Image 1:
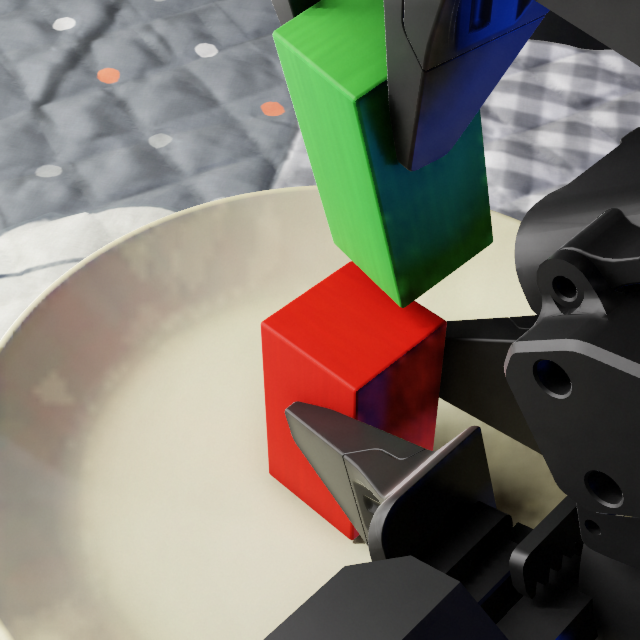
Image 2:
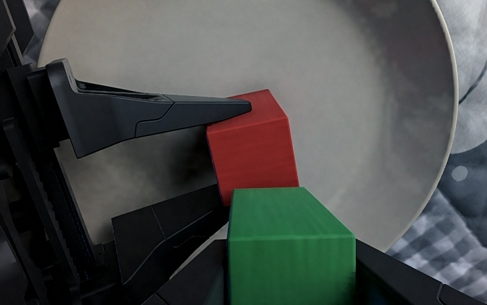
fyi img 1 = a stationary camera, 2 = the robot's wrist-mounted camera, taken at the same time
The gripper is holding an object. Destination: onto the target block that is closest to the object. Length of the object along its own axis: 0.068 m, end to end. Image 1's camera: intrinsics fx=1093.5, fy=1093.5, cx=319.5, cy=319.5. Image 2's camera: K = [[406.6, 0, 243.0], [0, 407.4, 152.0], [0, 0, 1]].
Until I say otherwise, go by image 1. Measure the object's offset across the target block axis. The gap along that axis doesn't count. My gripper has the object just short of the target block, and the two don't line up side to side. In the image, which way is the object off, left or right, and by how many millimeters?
Right, 12.7 mm
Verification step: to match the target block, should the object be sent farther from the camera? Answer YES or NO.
NO
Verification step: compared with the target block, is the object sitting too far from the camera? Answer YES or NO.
YES
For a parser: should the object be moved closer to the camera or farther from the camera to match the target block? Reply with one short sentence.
It should be moved closer to the camera.
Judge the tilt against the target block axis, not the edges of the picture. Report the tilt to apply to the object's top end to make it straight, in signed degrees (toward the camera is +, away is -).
-12°
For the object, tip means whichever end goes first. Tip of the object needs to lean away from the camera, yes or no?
No
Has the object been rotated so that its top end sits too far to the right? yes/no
no
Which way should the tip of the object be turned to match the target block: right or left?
Left
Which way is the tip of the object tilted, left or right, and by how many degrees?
Right, 10 degrees
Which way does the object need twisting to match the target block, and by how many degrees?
Counterclockwise, 10°
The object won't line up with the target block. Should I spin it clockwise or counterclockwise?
Spin it 10° counterclockwise.
